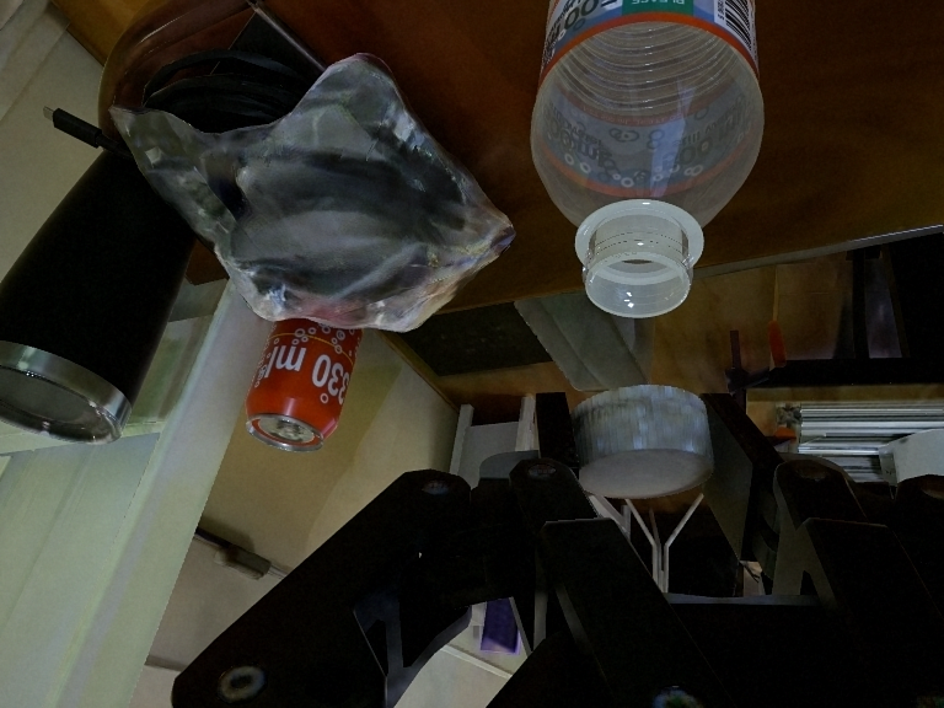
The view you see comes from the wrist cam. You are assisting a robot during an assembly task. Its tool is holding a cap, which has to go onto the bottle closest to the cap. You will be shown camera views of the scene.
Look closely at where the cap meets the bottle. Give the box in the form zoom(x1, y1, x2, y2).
zoom(450, 150, 830, 530)
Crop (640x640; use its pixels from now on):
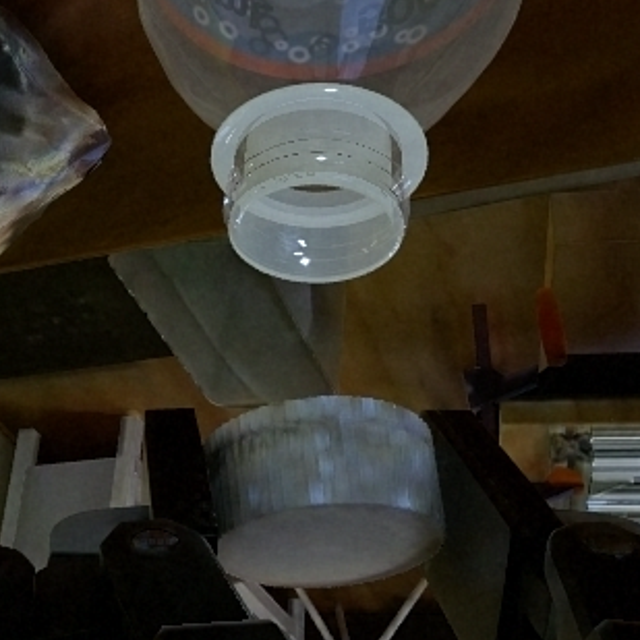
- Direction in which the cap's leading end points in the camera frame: [0.00, -0.85, 0.52]
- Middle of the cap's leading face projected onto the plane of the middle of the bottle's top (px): (320, 250)
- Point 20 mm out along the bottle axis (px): (309, 350)

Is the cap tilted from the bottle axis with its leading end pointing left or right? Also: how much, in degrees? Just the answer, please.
Left, 9°

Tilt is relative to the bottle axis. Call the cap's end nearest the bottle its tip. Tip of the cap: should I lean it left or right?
Right.

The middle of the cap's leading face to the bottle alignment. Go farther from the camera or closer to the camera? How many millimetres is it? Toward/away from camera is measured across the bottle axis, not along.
Closer, 3.9 mm
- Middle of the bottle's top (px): (314, 234)
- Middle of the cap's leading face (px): (313, 448)
